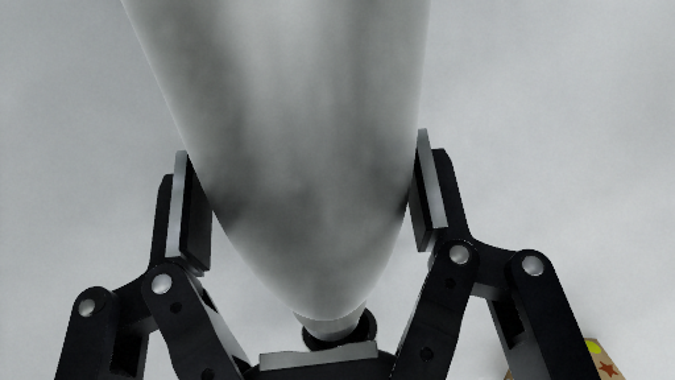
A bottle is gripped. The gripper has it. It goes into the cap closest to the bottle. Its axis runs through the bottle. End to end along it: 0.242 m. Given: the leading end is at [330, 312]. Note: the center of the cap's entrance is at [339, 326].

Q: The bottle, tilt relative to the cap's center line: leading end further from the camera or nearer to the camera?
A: Further
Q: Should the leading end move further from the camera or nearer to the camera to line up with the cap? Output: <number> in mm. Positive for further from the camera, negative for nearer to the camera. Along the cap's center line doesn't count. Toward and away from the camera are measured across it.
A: -2.2
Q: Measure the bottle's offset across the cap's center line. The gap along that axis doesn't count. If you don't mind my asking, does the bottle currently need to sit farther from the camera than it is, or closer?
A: closer
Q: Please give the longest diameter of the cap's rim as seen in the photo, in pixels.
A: 61 px
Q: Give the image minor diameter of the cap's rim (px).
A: 46 px
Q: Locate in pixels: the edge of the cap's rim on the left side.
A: [308, 330]
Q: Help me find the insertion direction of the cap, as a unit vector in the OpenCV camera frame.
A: [0.09, 0.87, 0.49]
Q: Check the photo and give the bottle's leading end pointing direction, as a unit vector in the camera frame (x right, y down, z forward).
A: [0.05, 0.65, 0.76]
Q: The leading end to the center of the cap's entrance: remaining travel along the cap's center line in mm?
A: 8.9 mm
